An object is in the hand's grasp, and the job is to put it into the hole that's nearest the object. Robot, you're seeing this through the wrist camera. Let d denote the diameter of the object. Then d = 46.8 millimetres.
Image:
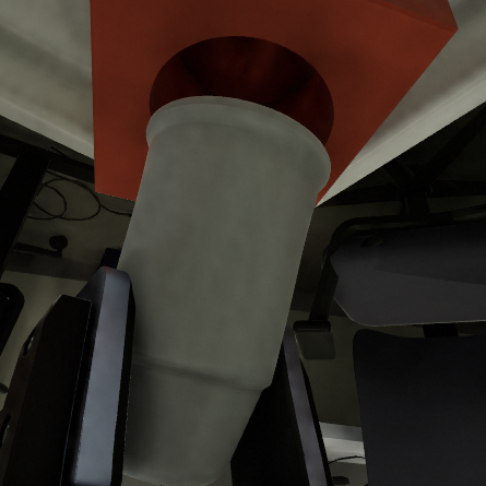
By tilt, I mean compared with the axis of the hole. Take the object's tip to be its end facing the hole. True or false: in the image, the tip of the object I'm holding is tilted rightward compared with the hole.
True
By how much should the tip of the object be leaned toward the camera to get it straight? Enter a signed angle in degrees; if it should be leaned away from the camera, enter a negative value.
-15°
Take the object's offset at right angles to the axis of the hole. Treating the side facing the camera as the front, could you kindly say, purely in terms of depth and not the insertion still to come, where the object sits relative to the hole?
Behind it
